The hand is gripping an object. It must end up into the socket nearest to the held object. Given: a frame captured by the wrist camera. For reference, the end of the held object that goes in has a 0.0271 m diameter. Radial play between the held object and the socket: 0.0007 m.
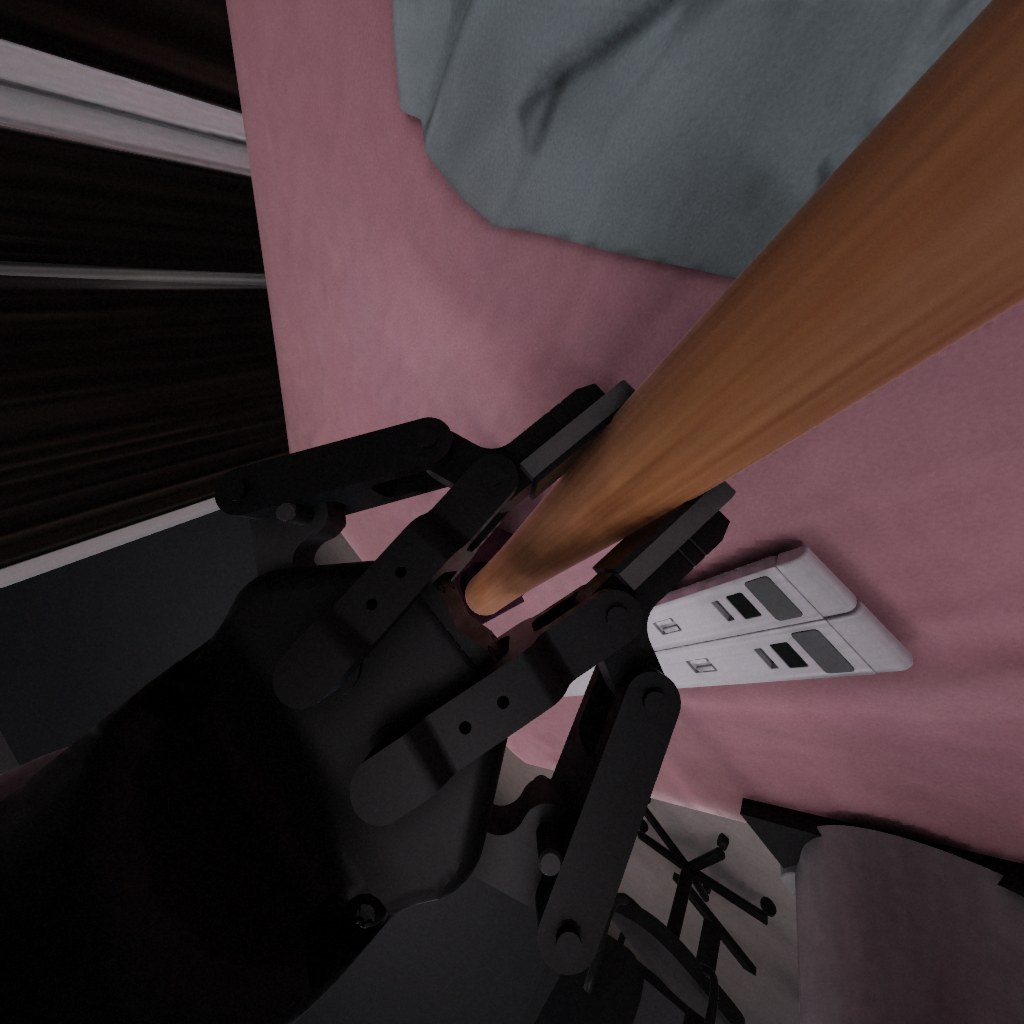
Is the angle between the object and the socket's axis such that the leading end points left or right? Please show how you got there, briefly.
Leading end at (484, 595)
50 mm back along its center line: (510, 573)
If it were straight, that would be at (503, 581)
The difference has a component of 7.8 px right
At about 1.81 px/mm, that's 7.8 / 1.81 = 4.3 mm
Its back end leans asin(4.3 / 50) = 5° that way, so its leading end points left
Answer: Left

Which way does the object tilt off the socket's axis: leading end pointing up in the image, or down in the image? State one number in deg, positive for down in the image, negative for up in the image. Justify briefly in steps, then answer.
Leading end at (484, 595)
50 mm back along its center line: (510, 573)
If it were straight, that would be at (503, 581)
The difference has a component of 8.3 px up in the image
At about 1.87 px/mm, that's 8.3 / 1.87 = 4.4 mm
Its back end leans asin(4.4 / 50) = 5° that way, so its leading end points down in the image
Answer: 5

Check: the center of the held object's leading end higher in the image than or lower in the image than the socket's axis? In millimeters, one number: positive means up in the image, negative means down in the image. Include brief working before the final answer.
Leading end at (484, 595), socket at (480, 581)
Gap along the axis ≈ 4.3 mm
Pushed straight in, it lands at (483, 596)
Its miss has a component of 14.0 px down in the image
Scale that way ≈ 1.48 px/mm
Offset = 14.0 / 1.48 = 9.5 mm
Answer: -9.5

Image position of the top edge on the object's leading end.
(484, 575)

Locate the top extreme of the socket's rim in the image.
(481, 561)

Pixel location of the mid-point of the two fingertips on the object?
(646, 460)

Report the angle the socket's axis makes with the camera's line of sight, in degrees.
15

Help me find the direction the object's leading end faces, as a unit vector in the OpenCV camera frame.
[-0.36, 0.45, 0.82]

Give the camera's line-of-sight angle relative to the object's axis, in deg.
21

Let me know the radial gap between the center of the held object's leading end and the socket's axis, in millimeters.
9.6
